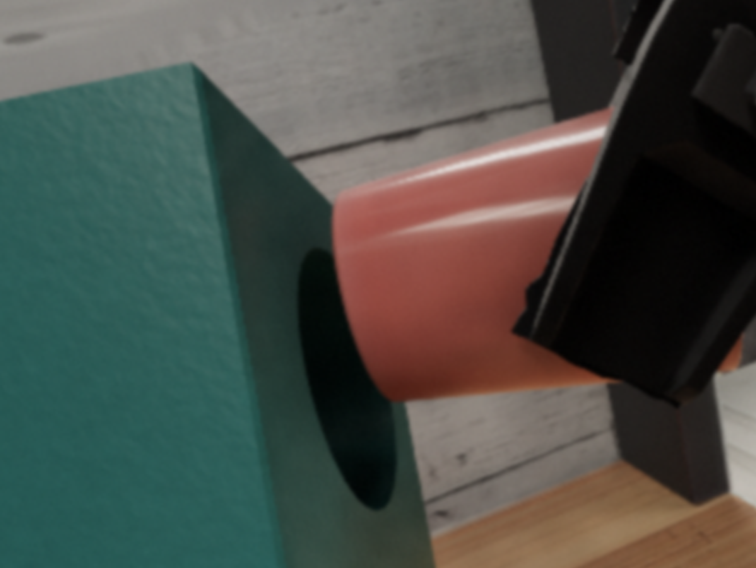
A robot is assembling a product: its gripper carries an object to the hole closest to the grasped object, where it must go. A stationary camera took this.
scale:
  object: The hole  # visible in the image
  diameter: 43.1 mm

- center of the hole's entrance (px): [353, 380]
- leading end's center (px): [370, 299]
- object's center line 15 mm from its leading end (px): [466, 280]
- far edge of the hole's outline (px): [384, 369]
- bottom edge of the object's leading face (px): [395, 403]
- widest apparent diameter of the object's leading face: 220 px
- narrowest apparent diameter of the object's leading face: 53 px
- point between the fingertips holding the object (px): [596, 325]
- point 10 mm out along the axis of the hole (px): [413, 368]

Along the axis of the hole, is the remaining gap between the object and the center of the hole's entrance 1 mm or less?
no
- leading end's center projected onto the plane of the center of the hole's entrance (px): [323, 308]
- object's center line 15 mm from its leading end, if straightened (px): [466, 279]

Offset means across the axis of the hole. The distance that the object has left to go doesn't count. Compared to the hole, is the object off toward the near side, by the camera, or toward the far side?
Toward the near side, 5.8 mm.

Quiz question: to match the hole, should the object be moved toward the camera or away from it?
Away from it

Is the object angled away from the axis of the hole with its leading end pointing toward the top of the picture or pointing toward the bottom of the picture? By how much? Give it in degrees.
0 degrees

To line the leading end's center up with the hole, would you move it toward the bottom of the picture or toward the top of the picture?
down

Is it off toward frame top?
Yes
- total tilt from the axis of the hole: 1 degree
